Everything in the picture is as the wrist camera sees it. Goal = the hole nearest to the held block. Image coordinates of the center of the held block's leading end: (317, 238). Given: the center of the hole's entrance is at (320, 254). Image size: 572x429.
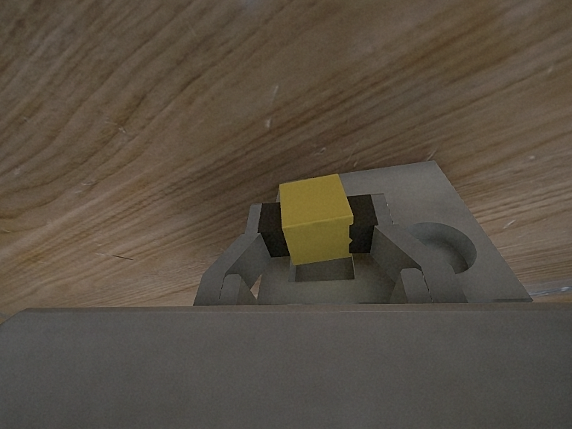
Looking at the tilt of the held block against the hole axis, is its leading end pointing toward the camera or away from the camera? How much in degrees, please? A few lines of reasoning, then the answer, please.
Leading end at (317, 238)
20 mm back along its center line: (313, 206)
If it were straight, that would be at (310, 204)
The difference has a component of 2.6 px toward the camera
At about 1.63 px/mm, that's 2.6 / 1.63 = 1.6 mm
Its tail end leans asin(1.6 / 20) = 5° that way, so its leading end points away from the camera
Answer: 5° away
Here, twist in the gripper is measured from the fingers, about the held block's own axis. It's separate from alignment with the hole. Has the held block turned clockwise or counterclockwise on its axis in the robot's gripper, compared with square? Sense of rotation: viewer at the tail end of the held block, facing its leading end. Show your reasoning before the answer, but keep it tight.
Across its leading end, its midline runs from (290, 242) to (345, 233)
Square in the fingers, that would run from (290, 240) to (346, 236)
So it's rolled about 7° counterclockwise
Answer: counterclockwise
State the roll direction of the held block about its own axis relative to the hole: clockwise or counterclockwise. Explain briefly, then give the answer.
Across its leading end, its midline runs from (290, 242) to (345, 233)
Matched to the hole, that would run from (290, 239) to (346, 237)
So it's rolled about 8° counterclockwise
Answer: counterclockwise
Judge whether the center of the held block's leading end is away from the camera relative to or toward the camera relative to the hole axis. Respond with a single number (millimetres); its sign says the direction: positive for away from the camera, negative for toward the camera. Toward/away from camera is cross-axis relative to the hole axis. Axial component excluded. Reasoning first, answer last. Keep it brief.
Leading end at (317, 238), hole at (320, 254)
Gap along the axis ≈ 8.9 mm
Pushed straight in, it lands at (320, 250)
Its miss has a component of 3.0 px away from the camera
Scale that way ≈ 1.68 px/mm
Offset = 3.0 / 1.68 = 1.8 mm
Answer: 1.8
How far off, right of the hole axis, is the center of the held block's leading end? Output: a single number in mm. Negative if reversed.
0.4
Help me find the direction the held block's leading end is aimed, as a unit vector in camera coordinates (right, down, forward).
[0.18, 0.68, 0.71]
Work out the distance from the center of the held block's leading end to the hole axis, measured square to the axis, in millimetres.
1.9
